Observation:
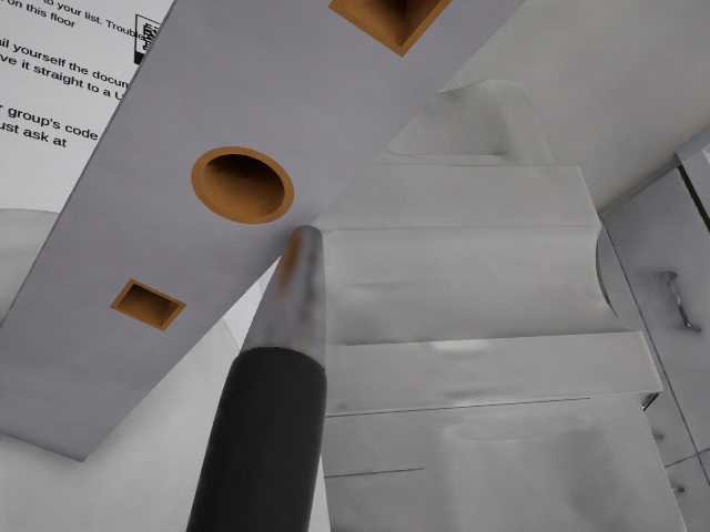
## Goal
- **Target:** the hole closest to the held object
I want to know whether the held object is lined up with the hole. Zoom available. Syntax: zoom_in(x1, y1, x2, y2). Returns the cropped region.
zoom_in(100, 112, 520, 532)
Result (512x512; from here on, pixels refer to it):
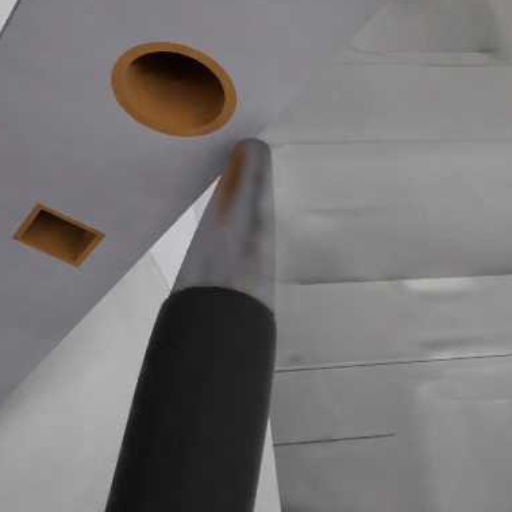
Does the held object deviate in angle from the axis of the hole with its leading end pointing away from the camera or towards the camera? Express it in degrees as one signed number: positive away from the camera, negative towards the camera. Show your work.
If it were straight, the held object would be seen about 47° from end-on
It's seen about 51° from end-on
Its back end leans 51 - 47 = 4° away from the camera, so its leading end points towards the camera
Final answer: -4
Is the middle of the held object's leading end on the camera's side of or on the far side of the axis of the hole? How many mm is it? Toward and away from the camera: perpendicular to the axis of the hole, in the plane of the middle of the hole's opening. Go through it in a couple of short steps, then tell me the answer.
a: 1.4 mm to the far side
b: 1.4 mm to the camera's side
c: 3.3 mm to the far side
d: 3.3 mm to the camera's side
Leading end at (253, 149), hole at (173, 91)
Gap along the axis ≈ 1.4 mm
Pushed straight in, it lands at (256, 139)
Its miss has a component of 24.4 px away from the camera
Scale that way ≈ 7.35 px/mm
Offset = 24.4 / 7.35 = 3.3 mm
Final answer: c
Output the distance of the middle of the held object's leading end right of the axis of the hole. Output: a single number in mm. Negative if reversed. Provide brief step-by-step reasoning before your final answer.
Leading end at (253, 149), hole at (173, 91)
Gap along the axis ≈ 1.4 mm
Pushed straight in, it lands at (256, 139)
Its miss has a component of 91.4 px right
Scale that way ≈ 10.55 px/mm
Offset = 91.4 / 10.55 = 8.7 mm
Final answer: +8.7
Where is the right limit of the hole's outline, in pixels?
(224, 105)
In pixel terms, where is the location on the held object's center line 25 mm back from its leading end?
(204, 389)
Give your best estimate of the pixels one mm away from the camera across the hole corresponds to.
7.6
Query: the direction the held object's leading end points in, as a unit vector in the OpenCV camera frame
[0.12, -0.79, 0.60]
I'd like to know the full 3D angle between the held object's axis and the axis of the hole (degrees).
5°
